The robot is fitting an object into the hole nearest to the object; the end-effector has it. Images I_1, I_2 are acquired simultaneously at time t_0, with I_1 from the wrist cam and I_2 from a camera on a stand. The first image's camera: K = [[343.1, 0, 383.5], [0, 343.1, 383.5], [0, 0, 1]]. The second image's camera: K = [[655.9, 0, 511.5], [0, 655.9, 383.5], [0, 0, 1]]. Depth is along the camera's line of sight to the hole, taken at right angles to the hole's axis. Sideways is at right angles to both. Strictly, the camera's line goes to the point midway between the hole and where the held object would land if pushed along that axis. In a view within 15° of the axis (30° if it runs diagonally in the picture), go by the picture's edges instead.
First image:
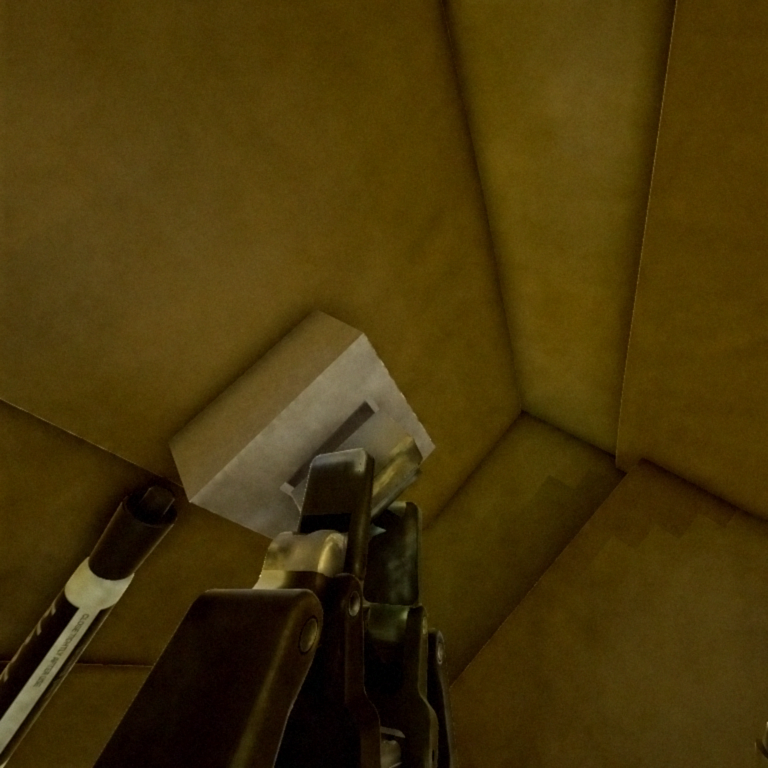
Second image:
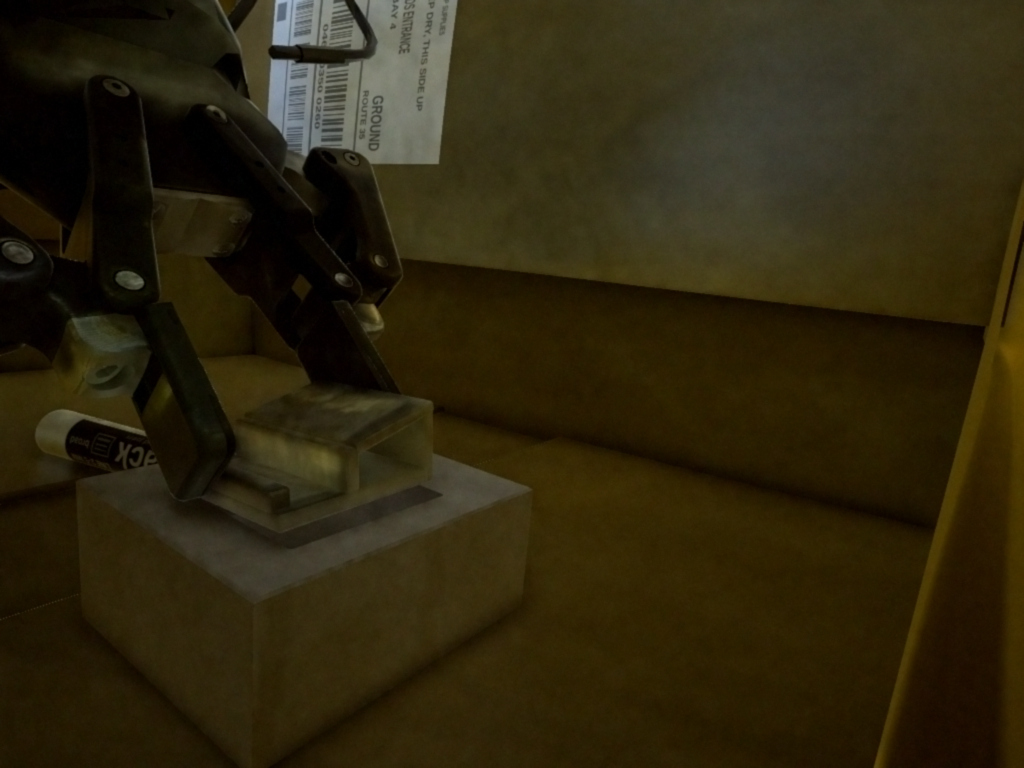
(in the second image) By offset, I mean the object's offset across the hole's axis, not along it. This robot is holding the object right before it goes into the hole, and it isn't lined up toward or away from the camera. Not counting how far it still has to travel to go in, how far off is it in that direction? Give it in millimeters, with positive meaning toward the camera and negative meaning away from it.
+1.7 mm
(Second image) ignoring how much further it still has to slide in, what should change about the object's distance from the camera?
make it farther
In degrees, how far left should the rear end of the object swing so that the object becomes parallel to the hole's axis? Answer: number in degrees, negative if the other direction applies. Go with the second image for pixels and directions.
-3
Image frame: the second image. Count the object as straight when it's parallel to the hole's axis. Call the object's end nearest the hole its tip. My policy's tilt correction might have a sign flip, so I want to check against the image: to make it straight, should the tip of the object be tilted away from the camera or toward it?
The tip should be tilted away from the camera.
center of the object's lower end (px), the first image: (361, 472)
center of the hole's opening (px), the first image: (354, 466)
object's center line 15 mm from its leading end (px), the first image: (382, 498)
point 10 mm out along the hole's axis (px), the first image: (369, 481)
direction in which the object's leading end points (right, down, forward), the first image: [-0.57, -0.45, 0.69]
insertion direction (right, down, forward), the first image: [-0.61, -0.39, 0.69]
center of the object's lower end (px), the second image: (304, 483)
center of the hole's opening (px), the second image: (313, 489)
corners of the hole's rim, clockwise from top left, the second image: (175, 484), (330, 449), (444, 495), (290, 550)
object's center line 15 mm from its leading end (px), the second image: (302, 420)
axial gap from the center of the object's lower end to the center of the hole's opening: 2.3 mm
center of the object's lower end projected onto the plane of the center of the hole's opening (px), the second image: (304, 492)
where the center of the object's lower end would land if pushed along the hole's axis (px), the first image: (357, 469)
